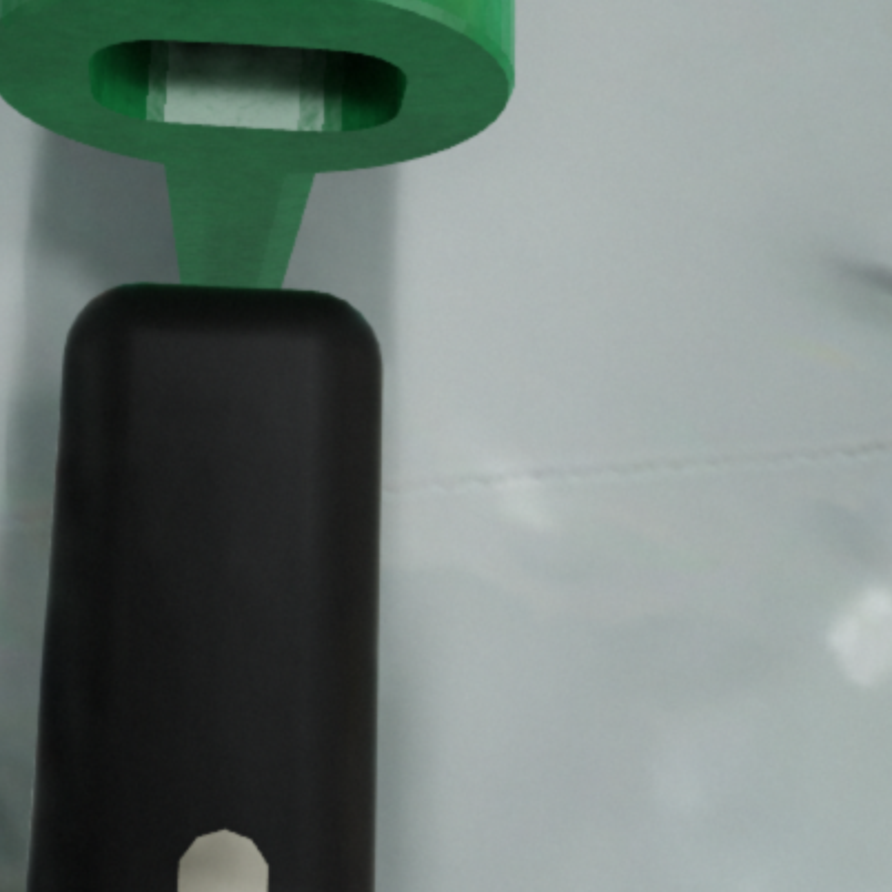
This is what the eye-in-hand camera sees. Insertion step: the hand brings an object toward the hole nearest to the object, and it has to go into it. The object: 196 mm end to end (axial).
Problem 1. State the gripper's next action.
It's lined up and straight, so slide it straight in.
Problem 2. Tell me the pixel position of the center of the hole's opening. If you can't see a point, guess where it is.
(246, 87)
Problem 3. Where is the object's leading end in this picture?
(225, 300)
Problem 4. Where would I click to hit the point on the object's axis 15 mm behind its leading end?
(213, 577)
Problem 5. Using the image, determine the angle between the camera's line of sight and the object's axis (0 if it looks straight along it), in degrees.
73
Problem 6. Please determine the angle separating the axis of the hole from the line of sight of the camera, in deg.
69
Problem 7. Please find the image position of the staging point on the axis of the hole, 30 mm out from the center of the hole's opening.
(216, 628)
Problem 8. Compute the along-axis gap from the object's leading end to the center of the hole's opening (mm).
12
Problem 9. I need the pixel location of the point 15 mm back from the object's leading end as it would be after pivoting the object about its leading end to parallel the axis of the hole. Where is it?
(209, 578)
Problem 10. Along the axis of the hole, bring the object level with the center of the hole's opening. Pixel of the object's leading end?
(237, 87)
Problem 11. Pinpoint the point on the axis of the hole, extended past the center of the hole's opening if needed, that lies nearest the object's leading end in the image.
(234, 300)
